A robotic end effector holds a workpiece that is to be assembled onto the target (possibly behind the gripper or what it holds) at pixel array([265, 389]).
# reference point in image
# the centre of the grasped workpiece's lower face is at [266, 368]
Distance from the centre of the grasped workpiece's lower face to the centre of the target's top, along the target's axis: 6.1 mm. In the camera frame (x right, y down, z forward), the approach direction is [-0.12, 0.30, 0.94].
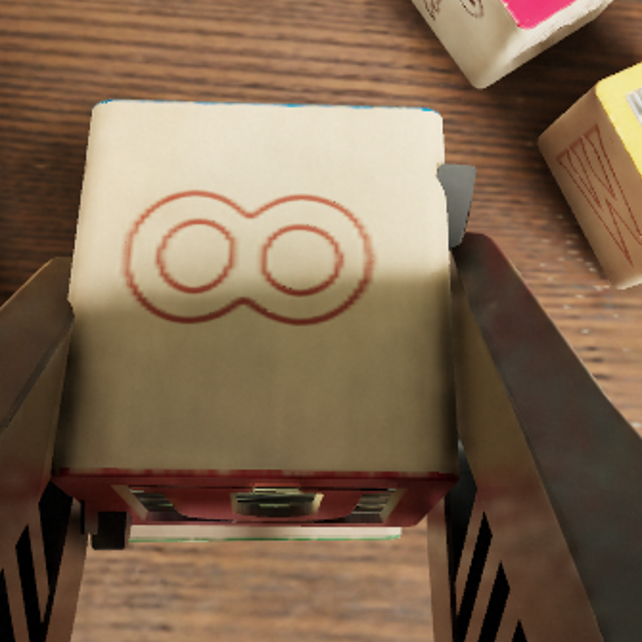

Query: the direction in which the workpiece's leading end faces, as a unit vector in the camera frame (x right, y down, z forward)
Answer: [-0.05, 0.47, 0.88]

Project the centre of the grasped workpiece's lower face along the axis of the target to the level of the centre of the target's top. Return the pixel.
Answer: [263, 372]

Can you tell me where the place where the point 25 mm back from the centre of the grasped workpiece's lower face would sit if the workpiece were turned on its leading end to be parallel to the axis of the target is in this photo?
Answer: [283, 349]

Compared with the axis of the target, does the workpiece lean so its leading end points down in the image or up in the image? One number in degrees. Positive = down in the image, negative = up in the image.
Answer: 10.5

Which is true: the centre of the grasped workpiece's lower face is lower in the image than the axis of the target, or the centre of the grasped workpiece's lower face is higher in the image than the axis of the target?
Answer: Higher

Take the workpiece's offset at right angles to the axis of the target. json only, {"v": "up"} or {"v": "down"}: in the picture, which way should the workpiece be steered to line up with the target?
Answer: {"v": "down"}

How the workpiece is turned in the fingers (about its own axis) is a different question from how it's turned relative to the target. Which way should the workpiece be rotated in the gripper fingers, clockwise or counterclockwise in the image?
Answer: Counterclockwise

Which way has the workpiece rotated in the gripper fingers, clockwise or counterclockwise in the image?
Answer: Clockwise

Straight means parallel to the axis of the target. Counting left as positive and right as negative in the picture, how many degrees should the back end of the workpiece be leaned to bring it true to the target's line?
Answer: -4.0°

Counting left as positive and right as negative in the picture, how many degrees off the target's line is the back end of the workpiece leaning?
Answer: 4.0°

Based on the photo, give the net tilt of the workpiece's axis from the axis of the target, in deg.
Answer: 11.2°
